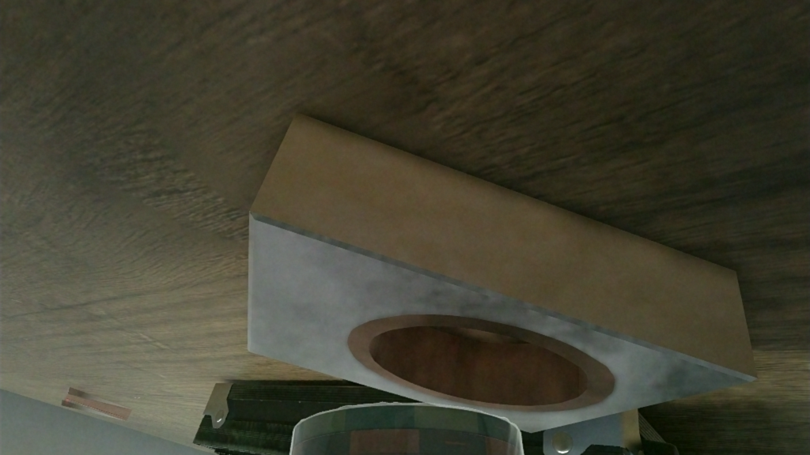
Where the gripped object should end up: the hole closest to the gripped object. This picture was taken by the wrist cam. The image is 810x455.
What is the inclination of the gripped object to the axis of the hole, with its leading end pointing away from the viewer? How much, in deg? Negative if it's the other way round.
3

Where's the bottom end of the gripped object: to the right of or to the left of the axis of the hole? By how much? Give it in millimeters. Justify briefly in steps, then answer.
Leading end at (406, 432), hole at (473, 371)
Gap along the axis ≈ 14.4 mm
Pushed straight in, it lands at (421, 356)
Its miss has a component of 54.2 px to the left
Scale that way ≈ 5.0 px/mm
Offset = 54.2 / 5.0 = 10.8 mm
So: left, 10.8 mm

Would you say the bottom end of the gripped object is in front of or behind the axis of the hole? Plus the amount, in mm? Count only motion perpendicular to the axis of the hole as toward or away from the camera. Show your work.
Leading end at (406, 432), hole at (473, 371)
Gap along the axis ≈ 14.4 mm
Pushed straight in, it lands at (421, 356)
Its miss has a component of 4.8 px toward the viewer
Scale that way ≈ 1.57 px/mm
Offset = 4.8 / 1.57 = 3.1 mm
So: in front, 3.1 mm

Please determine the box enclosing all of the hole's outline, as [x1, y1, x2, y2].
[369, 326, 588, 405]

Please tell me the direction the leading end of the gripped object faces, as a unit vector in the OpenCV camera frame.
[0.01, -0.80, 0.59]
